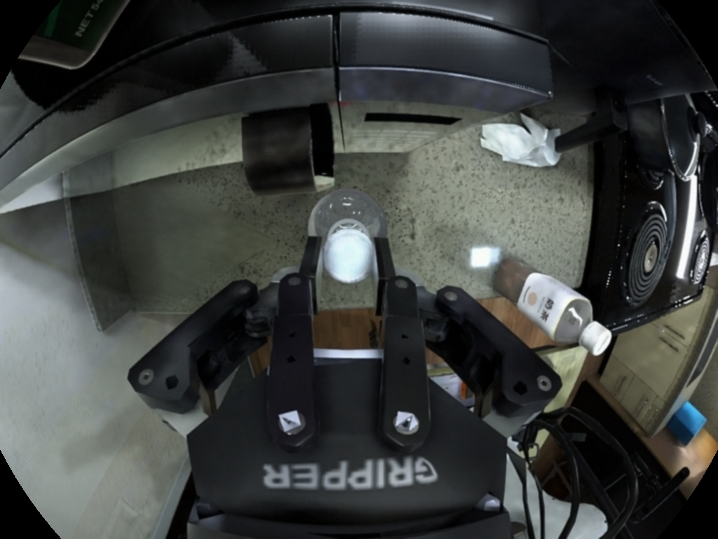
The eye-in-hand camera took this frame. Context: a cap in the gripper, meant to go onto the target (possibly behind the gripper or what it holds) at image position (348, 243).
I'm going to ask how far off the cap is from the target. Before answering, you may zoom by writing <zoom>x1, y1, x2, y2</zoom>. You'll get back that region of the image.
<zoom>290, 200, 390, 300</zoom>
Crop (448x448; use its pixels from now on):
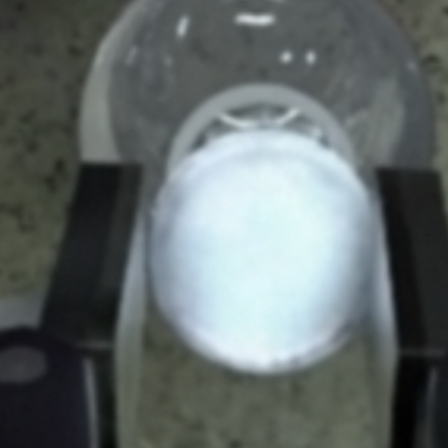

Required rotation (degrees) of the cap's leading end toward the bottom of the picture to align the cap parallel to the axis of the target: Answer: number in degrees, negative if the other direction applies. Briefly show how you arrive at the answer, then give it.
Leading end at (263, 245)
10 mm back along its center line: (263, 257)
If it were straight, that would be at (263, 268)
The difference has a component of 11.2 px toward the top of the picture
At about 8.42 px/mm, that's 11.2 / 8.42 = 1.3 mm
Its tail end leans asin(1.3 / 10) = 7° that way, so its leading end points toward the bottom of the picture
Answer: -7

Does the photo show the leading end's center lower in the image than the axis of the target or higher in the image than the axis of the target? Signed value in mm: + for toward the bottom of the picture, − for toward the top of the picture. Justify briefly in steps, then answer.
Leading end at (263, 245), target at (263, 196)
Gap along the axis ≈ 25.7 mm
Pushed straight on, it lands at (262, 197)
Its miss has a component of 1.4 px toward the bottom of the picture
Scale that way ≈ 6.86 px/mm
Offset = 1.4 / 6.86 = 0.2 mm
Answer: 0.2

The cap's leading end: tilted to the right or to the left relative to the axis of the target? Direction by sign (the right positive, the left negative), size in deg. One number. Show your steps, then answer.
Leading end at (263, 245)
10 mm back along its center line: (263, 257)
If it were straight, that would be at (263, 268)
The difference has a component of 0.2 px to the right
At about 8.76 px/mm, that's 0.2 / 8.76 = 0.0 mm
Its tail end leans asin(0.0 / 10) = 0° that way
Answer: 0

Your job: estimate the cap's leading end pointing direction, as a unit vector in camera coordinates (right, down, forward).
[-0.04, -0.19, 0.98]

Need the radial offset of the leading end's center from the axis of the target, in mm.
0.3
